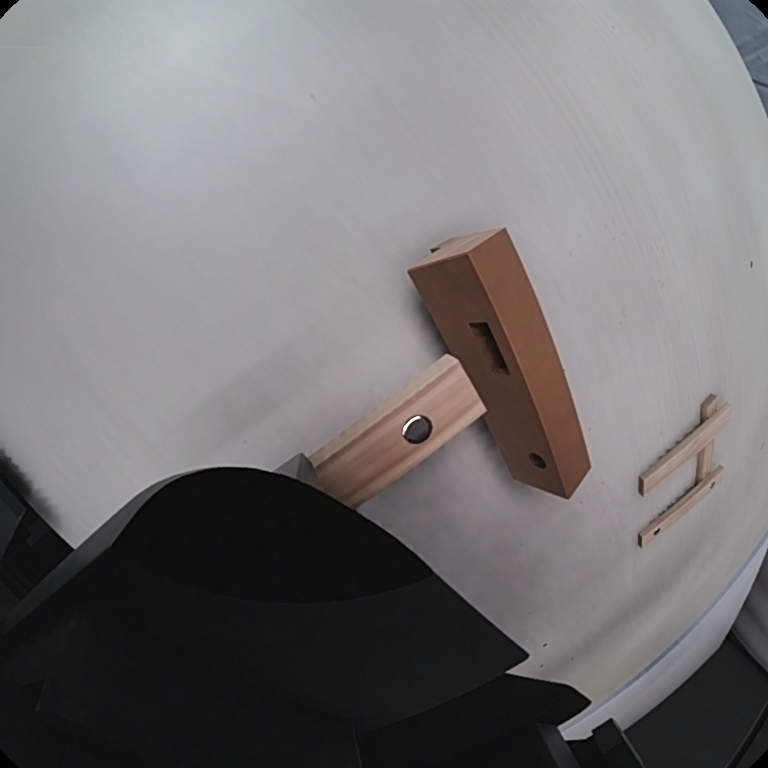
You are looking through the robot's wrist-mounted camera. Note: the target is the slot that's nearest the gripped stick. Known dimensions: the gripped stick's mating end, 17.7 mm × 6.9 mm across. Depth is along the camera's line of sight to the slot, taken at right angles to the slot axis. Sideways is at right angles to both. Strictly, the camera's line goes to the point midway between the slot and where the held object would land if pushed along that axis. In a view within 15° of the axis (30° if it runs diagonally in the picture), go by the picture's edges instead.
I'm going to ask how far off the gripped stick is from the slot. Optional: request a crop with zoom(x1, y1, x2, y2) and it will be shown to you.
zoom(240, 280, 580, 620)
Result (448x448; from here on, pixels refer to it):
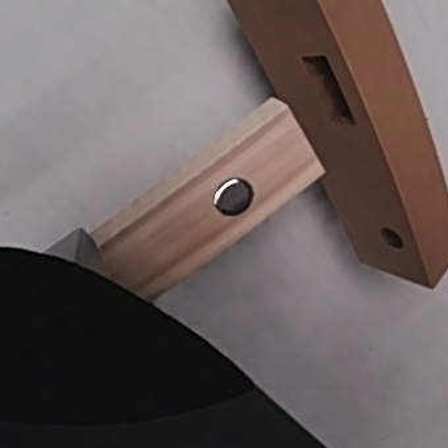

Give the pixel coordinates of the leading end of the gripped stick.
(299, 134)

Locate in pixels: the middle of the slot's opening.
(329, 90)

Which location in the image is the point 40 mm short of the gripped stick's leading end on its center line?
(138, 257)

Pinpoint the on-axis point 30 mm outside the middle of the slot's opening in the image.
(242, 172)

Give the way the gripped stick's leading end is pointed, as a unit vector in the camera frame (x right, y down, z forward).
[0.80, -0.60, 0.04]

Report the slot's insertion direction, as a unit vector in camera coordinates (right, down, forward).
[0.73, -0.60, 0.33]

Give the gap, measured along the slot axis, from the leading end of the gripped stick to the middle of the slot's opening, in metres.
0.0193 m

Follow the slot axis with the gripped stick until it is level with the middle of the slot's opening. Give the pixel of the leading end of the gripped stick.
(354, 81)

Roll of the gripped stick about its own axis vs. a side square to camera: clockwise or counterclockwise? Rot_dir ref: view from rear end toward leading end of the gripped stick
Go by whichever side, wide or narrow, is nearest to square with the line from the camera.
clockwise

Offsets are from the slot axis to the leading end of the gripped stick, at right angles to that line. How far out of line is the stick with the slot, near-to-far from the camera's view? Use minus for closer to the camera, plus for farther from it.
-9.7 mm

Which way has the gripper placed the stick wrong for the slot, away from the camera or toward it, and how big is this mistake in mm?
Toward the camera, 9.7 mm.

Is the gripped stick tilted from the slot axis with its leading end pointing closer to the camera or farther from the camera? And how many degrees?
closer, 16°

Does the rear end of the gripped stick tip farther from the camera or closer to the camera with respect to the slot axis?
farther

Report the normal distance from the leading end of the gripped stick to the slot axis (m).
0.0100 m
